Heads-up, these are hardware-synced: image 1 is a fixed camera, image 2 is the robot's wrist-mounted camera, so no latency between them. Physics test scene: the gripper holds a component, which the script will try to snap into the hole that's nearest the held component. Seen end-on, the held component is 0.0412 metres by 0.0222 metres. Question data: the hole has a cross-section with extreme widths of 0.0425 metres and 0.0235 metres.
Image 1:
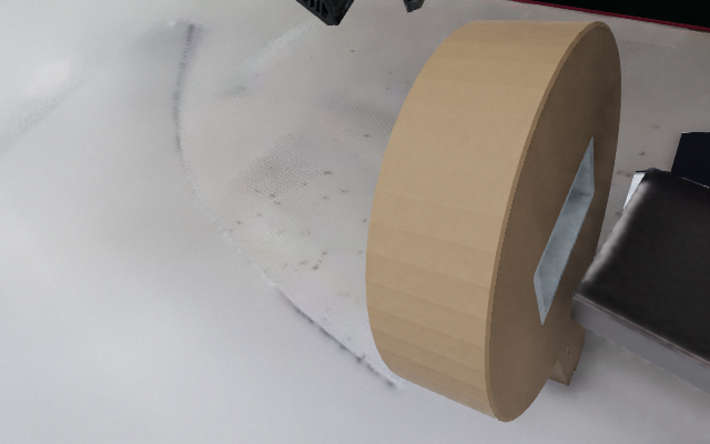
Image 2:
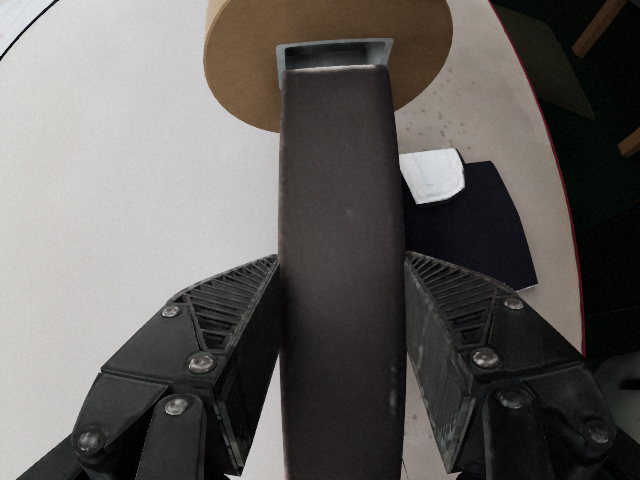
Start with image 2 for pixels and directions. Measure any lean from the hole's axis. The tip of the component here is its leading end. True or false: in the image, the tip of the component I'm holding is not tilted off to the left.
True

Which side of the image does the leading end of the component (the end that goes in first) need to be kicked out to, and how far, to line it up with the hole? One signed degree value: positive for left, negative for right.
12°

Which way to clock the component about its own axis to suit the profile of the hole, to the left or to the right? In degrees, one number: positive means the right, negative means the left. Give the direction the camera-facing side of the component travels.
10

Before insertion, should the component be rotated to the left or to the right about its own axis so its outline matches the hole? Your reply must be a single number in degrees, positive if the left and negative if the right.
-10

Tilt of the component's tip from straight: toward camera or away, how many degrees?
Toward, 6°
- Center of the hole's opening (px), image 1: (567, 230)
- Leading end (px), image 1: (607, 244)
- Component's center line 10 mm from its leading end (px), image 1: (645, 261)
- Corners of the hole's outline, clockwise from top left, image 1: (589, 147), (590, 198), (545, 313), (538, 270)
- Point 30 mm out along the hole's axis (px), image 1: (690, 257)
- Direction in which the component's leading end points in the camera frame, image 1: [-0.76, -0.43, 0.48]
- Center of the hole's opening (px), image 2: (334, 63)
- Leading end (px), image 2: (336, 80)
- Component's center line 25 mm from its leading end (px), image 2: (338, 133)
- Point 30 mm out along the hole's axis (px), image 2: (351, 114)
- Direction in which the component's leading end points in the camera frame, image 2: [-0.01, -0.99, 0.13]
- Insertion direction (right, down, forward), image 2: [-0.19, -0.94, 0.28]
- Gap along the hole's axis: 11 mm
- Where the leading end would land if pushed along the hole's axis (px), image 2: (330, 63)
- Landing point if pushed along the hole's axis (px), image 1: (565, 235)
